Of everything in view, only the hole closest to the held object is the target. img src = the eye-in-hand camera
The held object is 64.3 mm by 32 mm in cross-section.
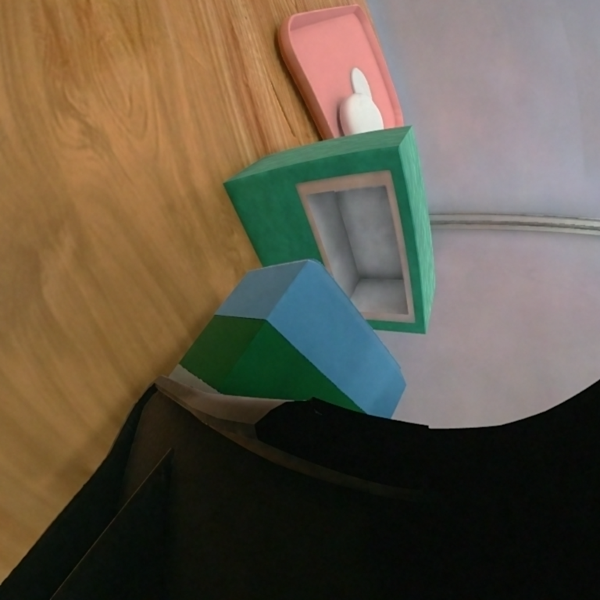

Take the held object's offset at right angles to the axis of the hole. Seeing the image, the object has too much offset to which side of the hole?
The right
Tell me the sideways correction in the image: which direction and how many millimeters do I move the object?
Left, 2.7 mm
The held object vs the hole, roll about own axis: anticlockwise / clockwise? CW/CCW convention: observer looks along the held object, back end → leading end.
anticlockwise
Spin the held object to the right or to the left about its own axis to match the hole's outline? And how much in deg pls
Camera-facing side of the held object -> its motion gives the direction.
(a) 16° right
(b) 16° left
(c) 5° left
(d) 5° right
a
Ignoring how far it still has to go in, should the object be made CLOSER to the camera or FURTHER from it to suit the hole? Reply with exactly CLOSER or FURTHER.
FURTHER
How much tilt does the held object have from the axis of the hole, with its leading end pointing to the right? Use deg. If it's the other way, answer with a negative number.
4
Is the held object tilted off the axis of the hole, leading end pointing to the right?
yes
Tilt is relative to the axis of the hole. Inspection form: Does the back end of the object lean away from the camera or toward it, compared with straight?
The back end leans 13° away from the camera.
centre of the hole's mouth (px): (362,258)
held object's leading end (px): (339,321)
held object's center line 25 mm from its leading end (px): (303,381)
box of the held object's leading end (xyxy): [263, 254, 404, 370]
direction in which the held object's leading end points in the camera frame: [0.51, -0.75, 0.41]
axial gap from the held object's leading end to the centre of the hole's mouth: 40.3 mm
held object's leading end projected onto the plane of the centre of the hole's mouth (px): (370,256)
